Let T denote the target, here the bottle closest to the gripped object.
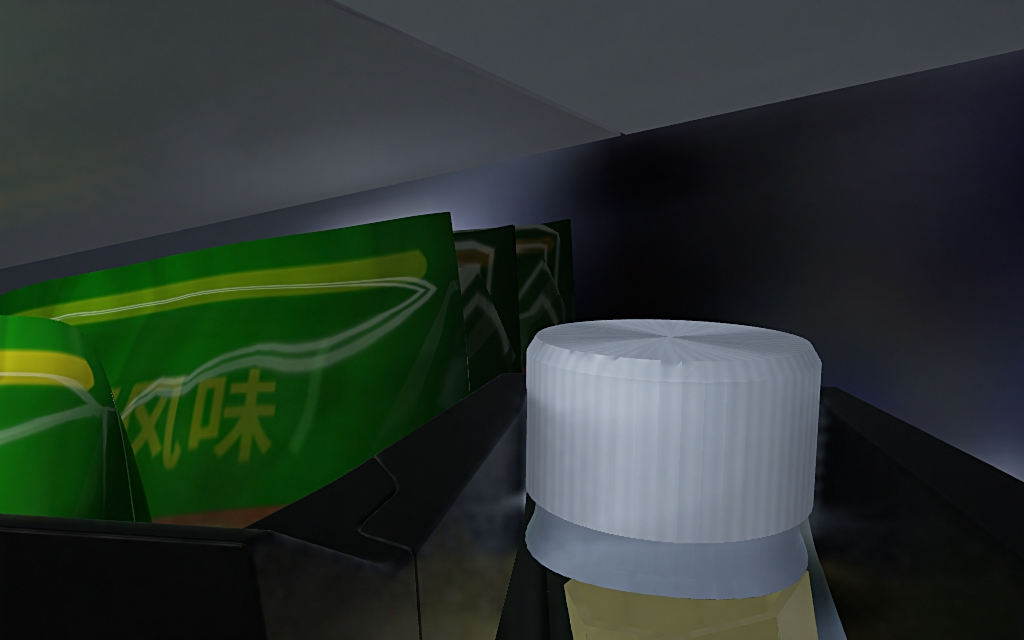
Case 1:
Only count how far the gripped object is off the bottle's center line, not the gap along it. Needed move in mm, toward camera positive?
3 mm

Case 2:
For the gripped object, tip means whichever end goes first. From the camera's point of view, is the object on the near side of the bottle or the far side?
The far side.

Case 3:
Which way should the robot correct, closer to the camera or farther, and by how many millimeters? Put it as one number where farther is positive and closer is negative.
-3 mm

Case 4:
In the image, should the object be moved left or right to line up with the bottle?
Right

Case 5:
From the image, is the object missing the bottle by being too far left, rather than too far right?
Yes

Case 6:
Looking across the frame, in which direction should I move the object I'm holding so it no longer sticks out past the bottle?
To the right.

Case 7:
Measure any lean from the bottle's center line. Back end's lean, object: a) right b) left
a

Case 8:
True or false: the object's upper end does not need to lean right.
true

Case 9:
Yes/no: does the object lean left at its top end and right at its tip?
no
